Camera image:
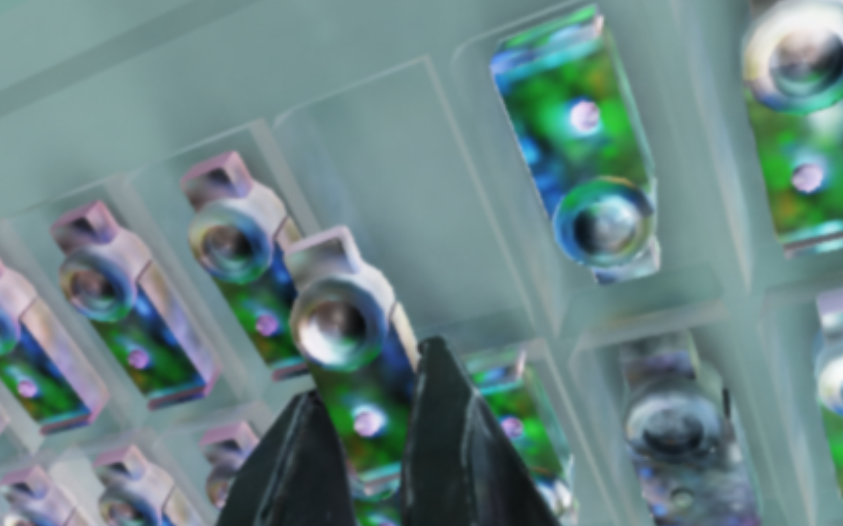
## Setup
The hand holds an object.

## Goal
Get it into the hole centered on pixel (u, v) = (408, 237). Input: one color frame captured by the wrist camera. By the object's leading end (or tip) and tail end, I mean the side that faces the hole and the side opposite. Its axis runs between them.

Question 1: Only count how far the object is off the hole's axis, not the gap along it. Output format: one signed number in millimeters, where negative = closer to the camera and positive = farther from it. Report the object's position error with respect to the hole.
12
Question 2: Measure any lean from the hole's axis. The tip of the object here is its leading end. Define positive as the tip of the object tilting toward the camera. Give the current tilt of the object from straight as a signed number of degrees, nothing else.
-15.2
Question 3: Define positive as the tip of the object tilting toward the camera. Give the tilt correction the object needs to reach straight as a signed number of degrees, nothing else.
15.2
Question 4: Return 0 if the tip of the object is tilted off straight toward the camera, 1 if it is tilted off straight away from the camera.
1
